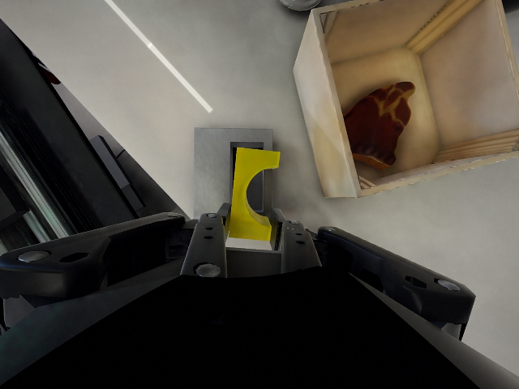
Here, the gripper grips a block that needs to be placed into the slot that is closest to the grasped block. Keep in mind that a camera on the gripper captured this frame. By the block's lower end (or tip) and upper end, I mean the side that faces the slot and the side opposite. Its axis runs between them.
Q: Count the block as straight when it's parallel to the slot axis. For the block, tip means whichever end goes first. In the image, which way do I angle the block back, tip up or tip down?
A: Tip down
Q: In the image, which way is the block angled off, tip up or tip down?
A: Tip up
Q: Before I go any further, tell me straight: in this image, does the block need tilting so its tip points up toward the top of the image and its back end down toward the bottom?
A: No
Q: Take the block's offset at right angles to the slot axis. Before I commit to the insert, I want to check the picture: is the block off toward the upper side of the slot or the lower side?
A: It's off toward the lower side in the picture.
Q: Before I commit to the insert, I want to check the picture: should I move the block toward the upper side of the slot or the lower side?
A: Move it toward the upper side in the picture.
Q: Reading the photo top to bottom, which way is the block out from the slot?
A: Toward the bottom
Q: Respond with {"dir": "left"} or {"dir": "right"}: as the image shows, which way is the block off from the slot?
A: {"dir": "right"}
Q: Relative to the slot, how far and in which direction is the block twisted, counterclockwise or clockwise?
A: It's twisted 6° clockwise.
